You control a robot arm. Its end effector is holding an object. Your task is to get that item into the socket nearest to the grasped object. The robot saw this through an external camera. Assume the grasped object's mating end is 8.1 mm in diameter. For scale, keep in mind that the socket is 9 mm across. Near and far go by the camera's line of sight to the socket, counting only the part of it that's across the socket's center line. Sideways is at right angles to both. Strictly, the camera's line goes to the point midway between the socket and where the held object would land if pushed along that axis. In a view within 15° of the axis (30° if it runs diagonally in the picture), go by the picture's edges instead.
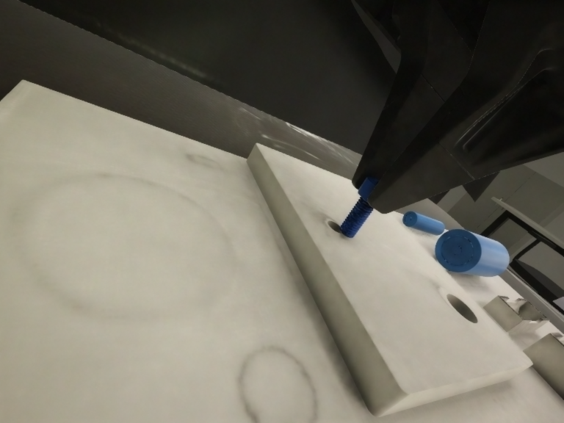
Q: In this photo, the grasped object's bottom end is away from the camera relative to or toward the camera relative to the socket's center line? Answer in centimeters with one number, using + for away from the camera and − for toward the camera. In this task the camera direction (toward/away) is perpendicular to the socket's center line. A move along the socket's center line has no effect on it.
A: -0.16
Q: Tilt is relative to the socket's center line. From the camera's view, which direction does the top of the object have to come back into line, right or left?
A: Right
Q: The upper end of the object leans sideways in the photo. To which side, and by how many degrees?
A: Left, 3°
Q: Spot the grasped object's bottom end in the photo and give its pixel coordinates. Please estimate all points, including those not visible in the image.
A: (346, 232)
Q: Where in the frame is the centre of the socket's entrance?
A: (335, 226)
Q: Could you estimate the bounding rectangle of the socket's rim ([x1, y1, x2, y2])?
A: [327, 220, 343, 232]
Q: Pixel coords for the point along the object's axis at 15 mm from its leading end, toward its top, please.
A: (363, 207)
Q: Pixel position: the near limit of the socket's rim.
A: (333, 229)
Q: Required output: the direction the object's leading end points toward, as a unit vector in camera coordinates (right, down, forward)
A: [-0.43, 0.78, 0.45]
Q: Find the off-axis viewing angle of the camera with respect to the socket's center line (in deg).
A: 68°
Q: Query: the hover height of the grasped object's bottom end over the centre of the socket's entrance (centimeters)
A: 0.15 cm
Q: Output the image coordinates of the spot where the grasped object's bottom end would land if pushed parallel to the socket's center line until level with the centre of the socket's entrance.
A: (344, 235)
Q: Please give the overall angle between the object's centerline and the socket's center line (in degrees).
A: 4°
